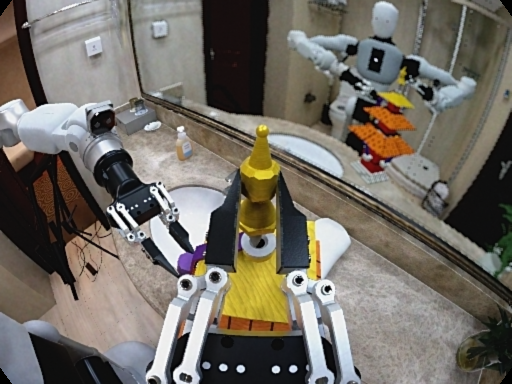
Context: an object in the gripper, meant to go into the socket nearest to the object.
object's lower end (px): [254, 245]
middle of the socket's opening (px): [258, 241]
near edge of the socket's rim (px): [258, 248]
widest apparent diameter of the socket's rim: 18 px
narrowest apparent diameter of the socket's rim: 15 px
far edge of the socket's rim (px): [259, 233]
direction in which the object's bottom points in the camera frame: [-0.04, 0.76, 0.65]
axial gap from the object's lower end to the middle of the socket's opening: 0.7 mm
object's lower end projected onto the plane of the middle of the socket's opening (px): [254, 245]
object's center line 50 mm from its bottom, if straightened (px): [256, 204]

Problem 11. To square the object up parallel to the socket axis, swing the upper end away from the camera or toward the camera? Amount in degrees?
toward, 4°

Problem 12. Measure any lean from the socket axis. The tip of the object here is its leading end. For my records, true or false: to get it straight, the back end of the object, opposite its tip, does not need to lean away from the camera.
True

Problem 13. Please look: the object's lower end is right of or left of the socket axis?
left

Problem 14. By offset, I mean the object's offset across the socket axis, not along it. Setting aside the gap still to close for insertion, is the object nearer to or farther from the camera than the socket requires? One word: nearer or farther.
nearer

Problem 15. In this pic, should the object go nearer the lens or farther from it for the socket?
Farther

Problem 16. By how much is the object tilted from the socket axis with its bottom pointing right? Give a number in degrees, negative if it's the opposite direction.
-1

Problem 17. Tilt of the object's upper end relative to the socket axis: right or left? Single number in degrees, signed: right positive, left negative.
1
